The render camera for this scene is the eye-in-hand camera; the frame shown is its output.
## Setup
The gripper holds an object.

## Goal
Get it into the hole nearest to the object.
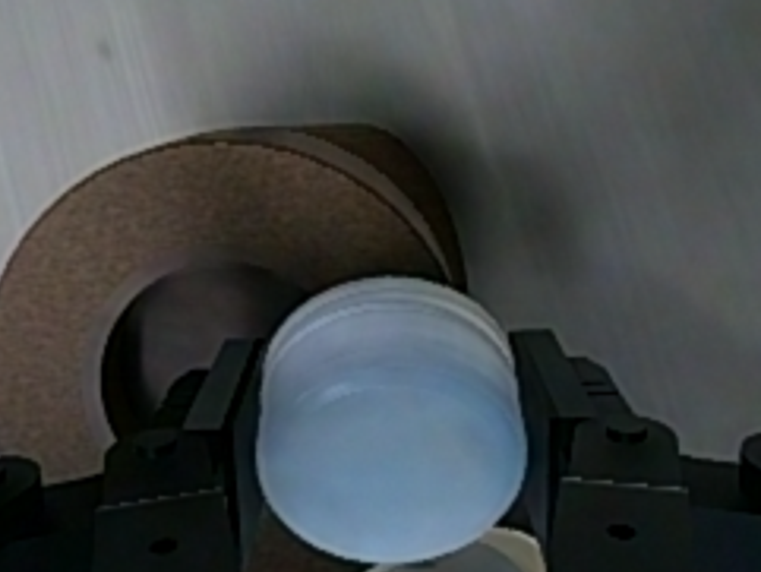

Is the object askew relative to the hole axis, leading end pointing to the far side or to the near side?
Near side
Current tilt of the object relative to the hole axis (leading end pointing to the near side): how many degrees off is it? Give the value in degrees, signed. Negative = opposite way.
19
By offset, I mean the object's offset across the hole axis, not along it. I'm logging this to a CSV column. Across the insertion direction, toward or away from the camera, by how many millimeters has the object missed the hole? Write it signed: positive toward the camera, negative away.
10.1
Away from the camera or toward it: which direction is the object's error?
Toward the camera.
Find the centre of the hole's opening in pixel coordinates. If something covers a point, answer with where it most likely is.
[226, 385]
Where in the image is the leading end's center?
[389, 383]
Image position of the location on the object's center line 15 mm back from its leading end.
[391, 446]
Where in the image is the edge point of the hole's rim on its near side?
[256, 265]
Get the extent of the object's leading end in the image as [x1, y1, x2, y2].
[262, 275, 515, 478]
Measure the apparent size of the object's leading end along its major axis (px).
253
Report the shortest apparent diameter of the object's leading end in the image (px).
202
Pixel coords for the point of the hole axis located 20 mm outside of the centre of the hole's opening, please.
[204, 428]
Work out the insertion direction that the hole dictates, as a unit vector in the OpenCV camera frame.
[-0.01, -0.16, 0.99]
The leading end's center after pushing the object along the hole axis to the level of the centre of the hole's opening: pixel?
[388, 367]
